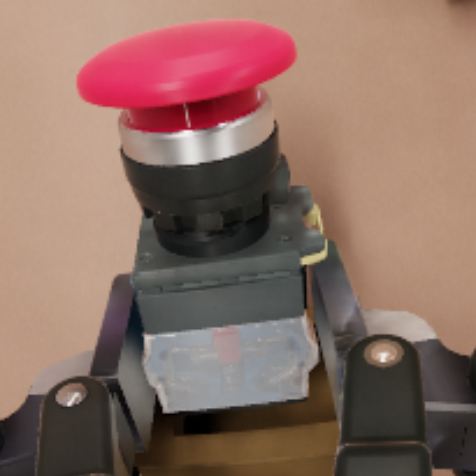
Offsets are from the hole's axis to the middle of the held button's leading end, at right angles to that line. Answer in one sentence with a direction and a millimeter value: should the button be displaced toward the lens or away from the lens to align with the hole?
It should be displaced 2.6 mm toward the lens.

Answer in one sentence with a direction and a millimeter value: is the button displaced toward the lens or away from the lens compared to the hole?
It is displaced 2.6 mm away from the lens.

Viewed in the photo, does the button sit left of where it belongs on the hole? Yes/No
Yes

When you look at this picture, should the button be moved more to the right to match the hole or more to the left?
right
